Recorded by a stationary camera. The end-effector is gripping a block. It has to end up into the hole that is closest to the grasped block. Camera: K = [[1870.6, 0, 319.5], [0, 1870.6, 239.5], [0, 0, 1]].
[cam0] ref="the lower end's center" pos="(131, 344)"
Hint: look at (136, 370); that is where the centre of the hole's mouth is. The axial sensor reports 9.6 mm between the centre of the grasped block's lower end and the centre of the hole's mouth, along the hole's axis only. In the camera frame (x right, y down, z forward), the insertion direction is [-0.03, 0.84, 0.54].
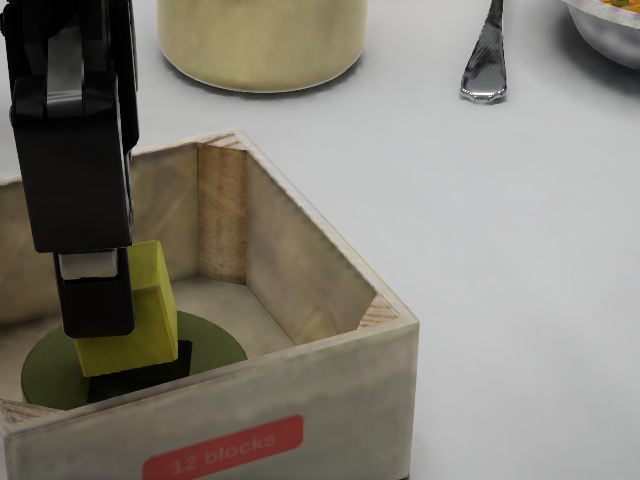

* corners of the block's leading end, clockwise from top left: (86, 327), (177, 310), (178, 361), (84, 379)
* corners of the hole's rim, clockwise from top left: (88, 337), (192, 340), (185, 405), (76, 402)
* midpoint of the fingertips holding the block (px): (100, 303)
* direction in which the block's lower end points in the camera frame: [0.17, 0.85, 0.50]
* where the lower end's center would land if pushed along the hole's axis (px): (132, 368)
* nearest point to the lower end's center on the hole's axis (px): (135, 346)

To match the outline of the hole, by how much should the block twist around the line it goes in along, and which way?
Clockwise, 5°.

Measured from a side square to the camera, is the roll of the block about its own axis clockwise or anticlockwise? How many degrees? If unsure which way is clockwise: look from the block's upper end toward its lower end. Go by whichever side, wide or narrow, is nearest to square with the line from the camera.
clockwise, 8°

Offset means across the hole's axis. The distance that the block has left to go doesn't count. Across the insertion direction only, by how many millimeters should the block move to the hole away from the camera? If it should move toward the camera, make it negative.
-1.2 mm

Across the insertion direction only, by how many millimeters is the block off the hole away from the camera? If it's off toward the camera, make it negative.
+1.2 mm

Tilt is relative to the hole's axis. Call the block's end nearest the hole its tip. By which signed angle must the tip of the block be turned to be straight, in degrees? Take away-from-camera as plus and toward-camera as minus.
+4°

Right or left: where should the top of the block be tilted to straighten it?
right

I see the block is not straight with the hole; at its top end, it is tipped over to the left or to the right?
It is tipped to the left.
